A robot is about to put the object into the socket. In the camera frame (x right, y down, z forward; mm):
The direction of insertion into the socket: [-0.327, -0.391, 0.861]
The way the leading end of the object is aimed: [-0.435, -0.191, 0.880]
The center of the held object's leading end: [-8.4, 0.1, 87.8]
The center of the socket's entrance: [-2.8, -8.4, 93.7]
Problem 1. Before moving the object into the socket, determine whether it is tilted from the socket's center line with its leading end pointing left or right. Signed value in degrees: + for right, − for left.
-7

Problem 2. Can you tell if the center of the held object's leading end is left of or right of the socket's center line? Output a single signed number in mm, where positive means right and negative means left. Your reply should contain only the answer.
-8

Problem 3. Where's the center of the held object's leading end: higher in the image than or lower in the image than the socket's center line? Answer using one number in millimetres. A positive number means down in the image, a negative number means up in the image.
5

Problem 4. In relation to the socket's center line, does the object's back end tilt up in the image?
Yes
